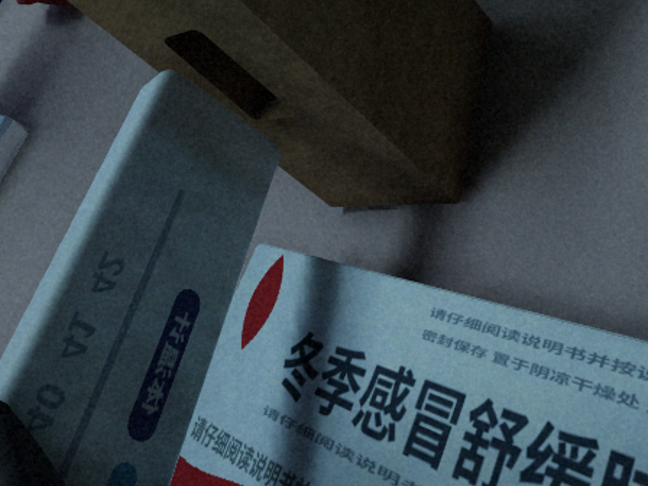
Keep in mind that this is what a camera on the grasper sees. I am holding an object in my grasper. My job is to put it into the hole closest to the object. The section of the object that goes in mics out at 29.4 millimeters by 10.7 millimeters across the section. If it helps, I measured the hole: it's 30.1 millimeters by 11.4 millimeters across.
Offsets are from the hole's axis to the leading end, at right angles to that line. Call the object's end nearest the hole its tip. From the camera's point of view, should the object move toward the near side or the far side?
Toward the near side.
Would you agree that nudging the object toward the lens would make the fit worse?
No
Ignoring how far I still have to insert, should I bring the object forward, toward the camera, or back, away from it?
I should bring it forward.
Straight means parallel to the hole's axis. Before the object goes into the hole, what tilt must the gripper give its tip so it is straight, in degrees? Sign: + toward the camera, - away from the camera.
+10°
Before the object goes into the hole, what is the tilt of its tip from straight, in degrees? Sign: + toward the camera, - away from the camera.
-10°
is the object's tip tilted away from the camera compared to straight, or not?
yes
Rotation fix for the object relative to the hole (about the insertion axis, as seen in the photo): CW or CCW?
CW
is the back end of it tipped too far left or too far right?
left
